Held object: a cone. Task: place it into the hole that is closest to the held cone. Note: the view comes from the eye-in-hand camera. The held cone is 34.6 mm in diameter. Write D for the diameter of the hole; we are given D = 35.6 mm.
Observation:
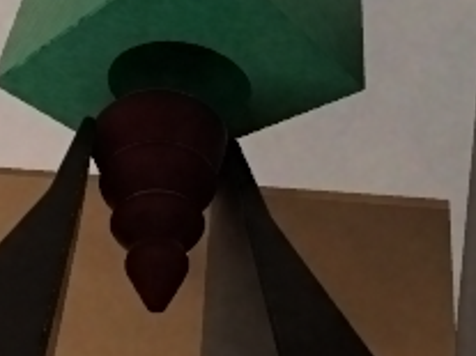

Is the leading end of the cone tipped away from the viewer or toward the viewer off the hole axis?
away

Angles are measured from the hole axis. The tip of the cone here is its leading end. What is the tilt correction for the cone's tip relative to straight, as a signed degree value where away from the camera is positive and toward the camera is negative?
-13°

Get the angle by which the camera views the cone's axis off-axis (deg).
45

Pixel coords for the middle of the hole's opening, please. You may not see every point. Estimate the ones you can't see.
(179, 89)

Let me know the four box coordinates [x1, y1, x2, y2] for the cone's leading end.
[101, 83, 215, 164]

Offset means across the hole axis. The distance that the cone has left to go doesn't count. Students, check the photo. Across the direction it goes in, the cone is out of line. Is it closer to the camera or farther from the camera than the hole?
Farther

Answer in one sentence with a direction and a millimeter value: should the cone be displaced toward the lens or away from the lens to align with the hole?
It should be displaced 11.4 mm toward the lens.

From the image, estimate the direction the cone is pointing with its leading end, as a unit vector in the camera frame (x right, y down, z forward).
[-0.01, -0.72, 0.70]

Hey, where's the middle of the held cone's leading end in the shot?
(158, 126)

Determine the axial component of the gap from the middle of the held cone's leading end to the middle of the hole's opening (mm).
4.4

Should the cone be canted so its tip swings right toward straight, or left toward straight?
Right

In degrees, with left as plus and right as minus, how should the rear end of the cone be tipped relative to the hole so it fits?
+7°

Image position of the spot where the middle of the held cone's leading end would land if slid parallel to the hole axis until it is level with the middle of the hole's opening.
(161, 112)
